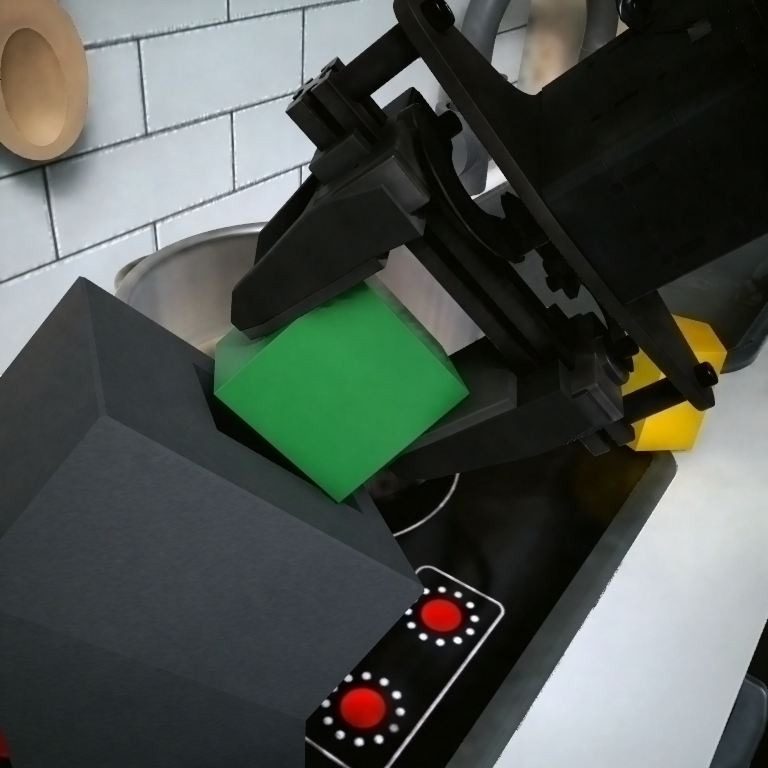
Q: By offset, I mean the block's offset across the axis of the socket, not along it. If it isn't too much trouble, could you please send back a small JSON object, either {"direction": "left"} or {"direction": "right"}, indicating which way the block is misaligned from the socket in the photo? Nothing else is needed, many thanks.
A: {"direction": "left"}
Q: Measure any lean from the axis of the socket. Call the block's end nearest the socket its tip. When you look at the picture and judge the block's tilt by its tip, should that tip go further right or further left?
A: The tip should go further right.
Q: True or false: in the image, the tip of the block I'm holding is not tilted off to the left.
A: False
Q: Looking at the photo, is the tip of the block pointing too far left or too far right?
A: It's pointing too far left.
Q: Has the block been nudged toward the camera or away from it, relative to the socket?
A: Toward it
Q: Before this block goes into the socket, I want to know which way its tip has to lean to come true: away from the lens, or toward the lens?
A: Toward the lens
